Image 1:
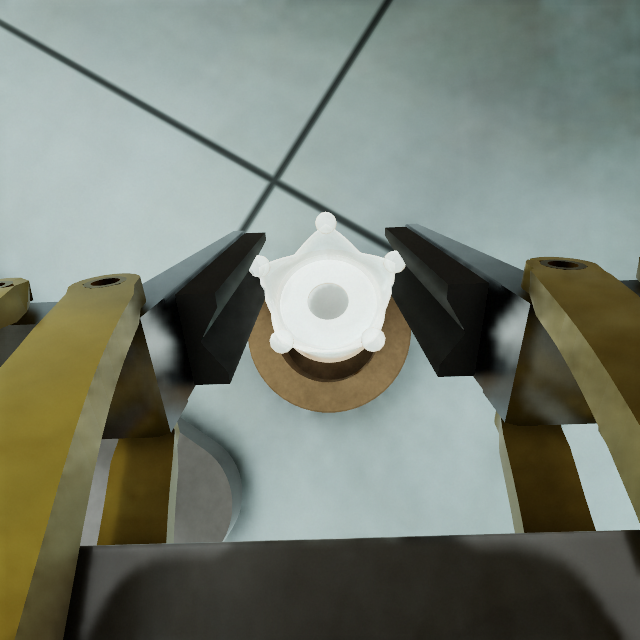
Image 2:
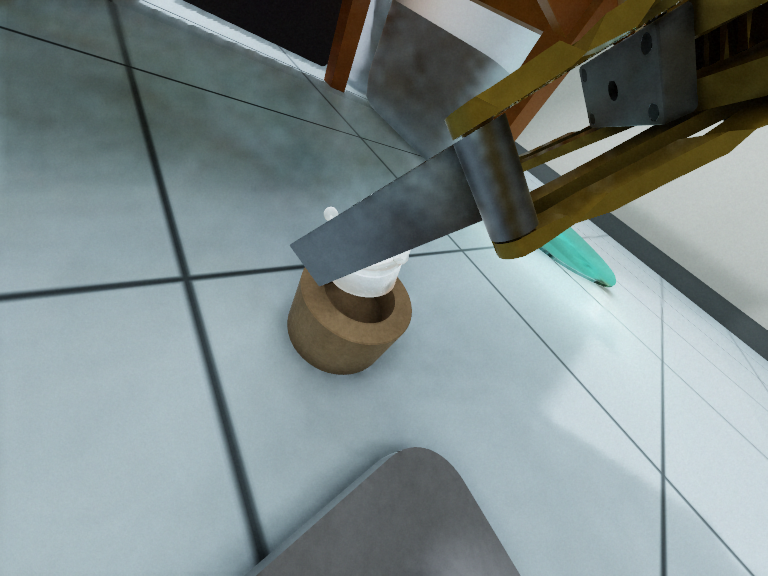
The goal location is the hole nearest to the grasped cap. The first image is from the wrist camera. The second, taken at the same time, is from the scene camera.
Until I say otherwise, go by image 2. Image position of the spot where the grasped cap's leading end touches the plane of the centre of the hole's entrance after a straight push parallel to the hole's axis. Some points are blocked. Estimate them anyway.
(356, 285)

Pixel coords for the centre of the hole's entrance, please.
(361, 290)

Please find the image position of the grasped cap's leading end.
(362, 274)

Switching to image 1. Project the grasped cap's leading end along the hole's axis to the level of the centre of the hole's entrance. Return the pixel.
(330, 318)

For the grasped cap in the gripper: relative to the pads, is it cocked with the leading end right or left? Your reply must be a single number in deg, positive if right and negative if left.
2

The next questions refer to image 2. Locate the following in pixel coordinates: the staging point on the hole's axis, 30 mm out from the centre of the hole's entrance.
(383, 255)

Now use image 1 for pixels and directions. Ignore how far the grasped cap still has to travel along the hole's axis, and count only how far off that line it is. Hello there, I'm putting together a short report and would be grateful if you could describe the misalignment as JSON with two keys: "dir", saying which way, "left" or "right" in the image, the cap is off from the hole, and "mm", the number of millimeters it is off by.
{"dir": "right", "mm": 1.5}

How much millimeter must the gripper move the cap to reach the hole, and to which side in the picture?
1.5 mm to the left

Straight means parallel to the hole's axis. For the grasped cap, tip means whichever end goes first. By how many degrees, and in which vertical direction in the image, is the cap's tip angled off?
14° down

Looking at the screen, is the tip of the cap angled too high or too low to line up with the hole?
Too low

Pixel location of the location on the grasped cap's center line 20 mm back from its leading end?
(327, 295)

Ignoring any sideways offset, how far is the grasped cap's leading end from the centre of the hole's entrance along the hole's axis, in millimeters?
9.5 mm

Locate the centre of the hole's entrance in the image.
(327, 328)

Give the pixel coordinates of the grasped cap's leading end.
(329, 315)

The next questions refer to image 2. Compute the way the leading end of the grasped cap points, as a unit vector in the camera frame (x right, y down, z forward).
[-0.23, 0.76, 0.61]

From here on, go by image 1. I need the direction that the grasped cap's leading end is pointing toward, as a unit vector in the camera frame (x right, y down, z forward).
[0.06, 0.35, 0.93]

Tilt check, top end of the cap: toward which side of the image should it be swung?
Left

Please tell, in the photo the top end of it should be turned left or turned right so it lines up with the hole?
left

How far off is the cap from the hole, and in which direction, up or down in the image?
4.4 mm up

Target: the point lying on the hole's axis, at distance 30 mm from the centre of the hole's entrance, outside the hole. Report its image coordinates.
(320, 321)
